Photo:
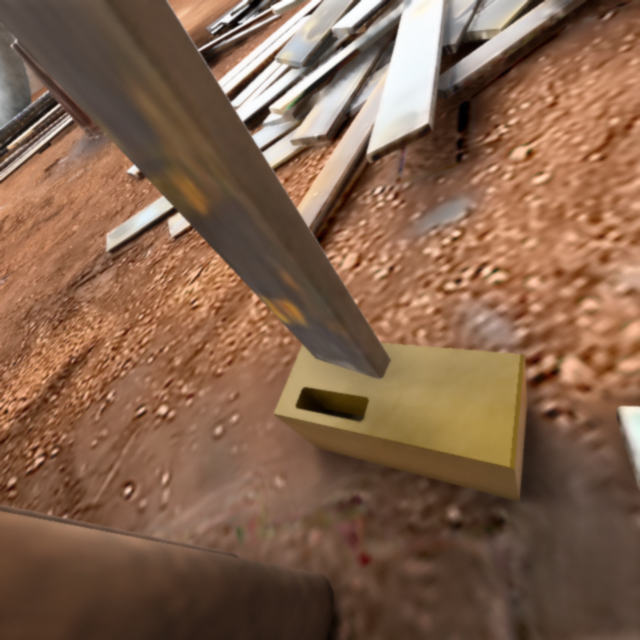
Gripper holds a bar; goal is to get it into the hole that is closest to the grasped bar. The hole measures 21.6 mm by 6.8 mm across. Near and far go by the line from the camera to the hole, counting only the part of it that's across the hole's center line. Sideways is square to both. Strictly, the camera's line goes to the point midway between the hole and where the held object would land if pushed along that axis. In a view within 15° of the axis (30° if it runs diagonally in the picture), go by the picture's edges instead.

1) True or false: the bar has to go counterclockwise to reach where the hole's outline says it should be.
True.
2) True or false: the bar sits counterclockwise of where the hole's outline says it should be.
False.
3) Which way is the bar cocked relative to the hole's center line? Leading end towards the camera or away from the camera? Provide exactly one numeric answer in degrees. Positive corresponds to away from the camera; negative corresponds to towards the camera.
1
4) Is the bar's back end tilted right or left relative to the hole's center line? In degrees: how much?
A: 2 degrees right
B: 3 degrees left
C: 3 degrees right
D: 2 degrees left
D
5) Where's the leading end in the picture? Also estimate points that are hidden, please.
(350, 357)
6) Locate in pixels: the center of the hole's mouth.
(330, 403)
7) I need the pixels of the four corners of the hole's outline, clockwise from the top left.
(302, 386), (369, 397), (362, 422), (294, 408)
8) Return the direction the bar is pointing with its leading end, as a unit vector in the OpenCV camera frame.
[0.43, 0.54, 0.72]
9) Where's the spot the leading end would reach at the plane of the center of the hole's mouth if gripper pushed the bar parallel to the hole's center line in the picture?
(364, 377)
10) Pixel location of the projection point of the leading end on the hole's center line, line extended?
(313, 385)
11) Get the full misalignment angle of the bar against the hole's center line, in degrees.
2
